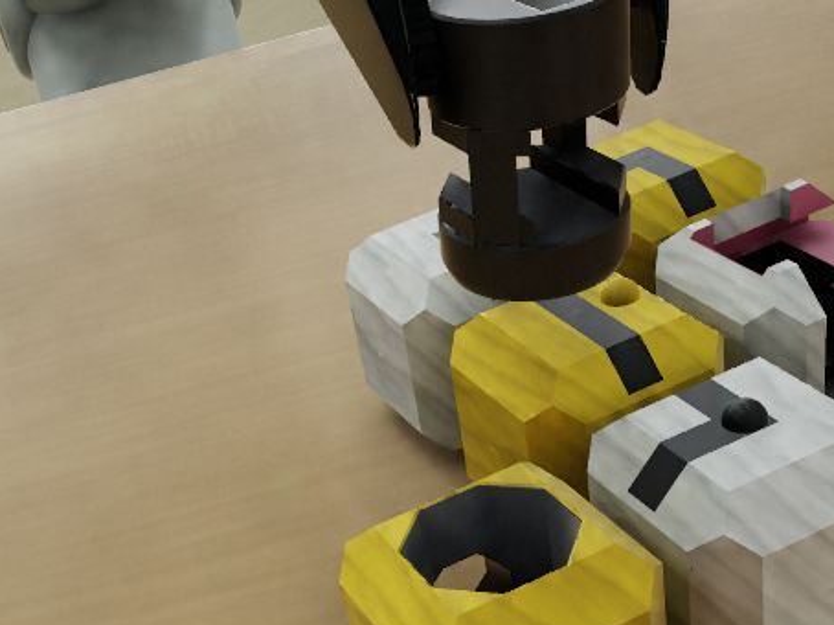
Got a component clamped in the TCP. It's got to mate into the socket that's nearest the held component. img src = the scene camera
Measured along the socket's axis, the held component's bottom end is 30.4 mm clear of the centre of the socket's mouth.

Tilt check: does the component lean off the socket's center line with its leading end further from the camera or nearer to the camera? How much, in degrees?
0°
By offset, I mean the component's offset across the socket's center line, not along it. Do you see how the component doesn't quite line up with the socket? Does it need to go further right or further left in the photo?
It needs to go further left.
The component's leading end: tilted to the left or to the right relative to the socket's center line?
Left
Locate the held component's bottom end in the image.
[535, 263]
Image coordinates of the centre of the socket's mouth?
[490, 535]
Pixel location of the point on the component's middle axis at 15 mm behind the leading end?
[528, 106]
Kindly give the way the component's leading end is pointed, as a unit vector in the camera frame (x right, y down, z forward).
[0.17, 0.80, 0.58]
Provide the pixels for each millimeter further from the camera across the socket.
5.8
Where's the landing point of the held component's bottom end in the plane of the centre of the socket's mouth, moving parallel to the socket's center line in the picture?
[564, 524]
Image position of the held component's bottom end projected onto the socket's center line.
[452, 278]
